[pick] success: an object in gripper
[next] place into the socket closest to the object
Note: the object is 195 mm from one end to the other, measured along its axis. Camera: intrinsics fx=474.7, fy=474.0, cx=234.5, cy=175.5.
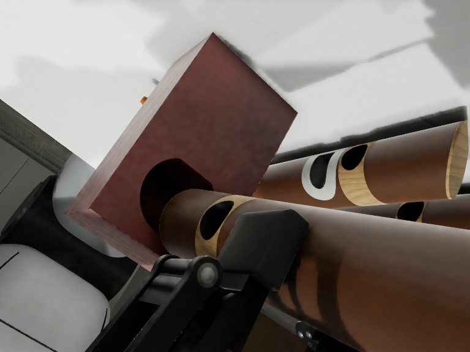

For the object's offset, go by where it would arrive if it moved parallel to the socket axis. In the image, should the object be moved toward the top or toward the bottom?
Top

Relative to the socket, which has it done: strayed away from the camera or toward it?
away

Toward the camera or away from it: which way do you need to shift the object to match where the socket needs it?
Toward

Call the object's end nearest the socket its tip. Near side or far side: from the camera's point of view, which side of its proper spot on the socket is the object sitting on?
Far side

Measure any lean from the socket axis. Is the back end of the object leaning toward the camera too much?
Yes

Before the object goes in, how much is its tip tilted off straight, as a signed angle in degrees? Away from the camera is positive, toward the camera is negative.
+3°

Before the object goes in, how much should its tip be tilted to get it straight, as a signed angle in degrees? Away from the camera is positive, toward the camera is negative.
-3°

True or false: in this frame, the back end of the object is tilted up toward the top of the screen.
False

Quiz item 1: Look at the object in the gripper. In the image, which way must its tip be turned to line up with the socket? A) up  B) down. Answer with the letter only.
B
